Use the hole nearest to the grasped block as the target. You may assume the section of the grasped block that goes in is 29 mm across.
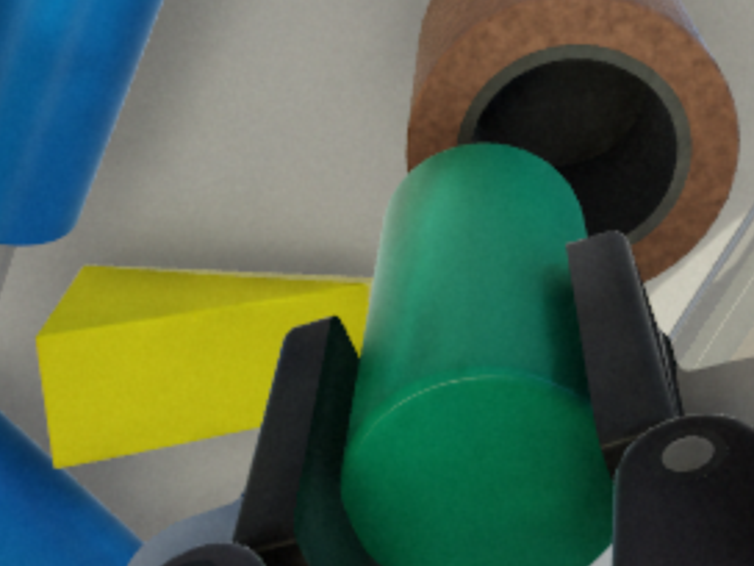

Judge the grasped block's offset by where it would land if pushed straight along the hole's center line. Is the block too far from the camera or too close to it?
Too far from the camera, by 6.9 mm.
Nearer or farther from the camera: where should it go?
nearer
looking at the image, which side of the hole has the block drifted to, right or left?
left
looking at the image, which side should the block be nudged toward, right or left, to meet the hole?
right
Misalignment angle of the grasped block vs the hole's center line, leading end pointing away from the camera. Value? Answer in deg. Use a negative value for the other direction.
+1
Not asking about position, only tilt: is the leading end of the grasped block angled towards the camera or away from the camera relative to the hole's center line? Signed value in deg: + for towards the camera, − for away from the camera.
-1
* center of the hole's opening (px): (573, 158)
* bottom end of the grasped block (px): (483, 231)
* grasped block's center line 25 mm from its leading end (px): (484, 321)
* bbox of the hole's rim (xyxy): [469, 58, 677, 250]
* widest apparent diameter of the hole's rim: 210 px
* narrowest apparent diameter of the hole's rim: 189 px
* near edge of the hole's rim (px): (565, 58)
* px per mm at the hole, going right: 6.9
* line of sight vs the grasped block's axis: 26 degrees
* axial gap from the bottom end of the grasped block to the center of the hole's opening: 0.67 cm
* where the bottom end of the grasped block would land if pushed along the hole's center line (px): (482, 211)
